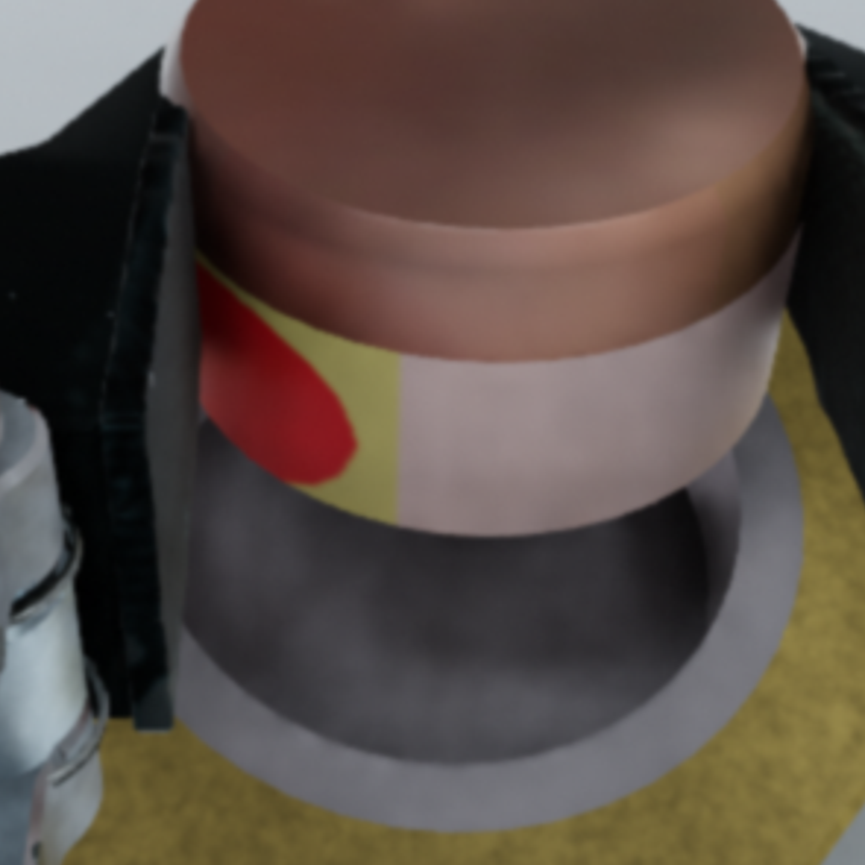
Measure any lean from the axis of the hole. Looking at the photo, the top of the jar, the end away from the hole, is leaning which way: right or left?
left
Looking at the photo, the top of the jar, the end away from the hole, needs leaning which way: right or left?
right
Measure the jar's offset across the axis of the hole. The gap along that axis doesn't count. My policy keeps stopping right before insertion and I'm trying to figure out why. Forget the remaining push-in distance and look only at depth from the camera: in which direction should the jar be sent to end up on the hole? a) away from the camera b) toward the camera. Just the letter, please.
b
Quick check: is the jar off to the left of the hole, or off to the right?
It's off to the right.
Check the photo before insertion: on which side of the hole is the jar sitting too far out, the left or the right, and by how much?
The right, 1.0 mm
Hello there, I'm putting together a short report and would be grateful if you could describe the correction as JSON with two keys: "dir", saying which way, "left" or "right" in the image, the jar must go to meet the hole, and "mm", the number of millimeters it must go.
{"dir": "left", "mm": 1.0}
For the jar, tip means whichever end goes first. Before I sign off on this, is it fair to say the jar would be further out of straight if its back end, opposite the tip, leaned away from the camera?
Yes
